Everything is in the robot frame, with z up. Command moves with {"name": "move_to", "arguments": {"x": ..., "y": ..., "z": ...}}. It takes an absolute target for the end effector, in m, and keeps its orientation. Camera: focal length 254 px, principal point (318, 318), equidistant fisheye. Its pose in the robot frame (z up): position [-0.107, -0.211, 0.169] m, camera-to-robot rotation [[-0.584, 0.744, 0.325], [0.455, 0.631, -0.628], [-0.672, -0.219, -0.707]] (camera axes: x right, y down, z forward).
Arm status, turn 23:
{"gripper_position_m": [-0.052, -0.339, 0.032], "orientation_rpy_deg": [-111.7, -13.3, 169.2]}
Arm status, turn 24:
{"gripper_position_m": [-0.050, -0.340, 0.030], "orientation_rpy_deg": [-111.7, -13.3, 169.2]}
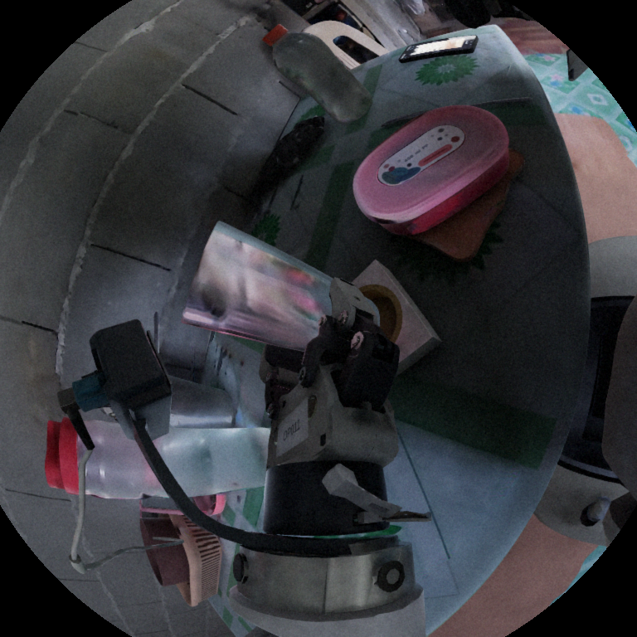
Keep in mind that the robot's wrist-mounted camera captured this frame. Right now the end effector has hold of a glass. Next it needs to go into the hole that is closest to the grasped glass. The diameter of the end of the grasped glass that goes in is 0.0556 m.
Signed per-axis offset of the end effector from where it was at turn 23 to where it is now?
[0.002, -0.001, -0.002]

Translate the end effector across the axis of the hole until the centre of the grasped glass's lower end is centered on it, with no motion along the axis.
{"name": "move_to", "arguments": {"x": -0.057, "y": -0.347, "z": 0.030}}
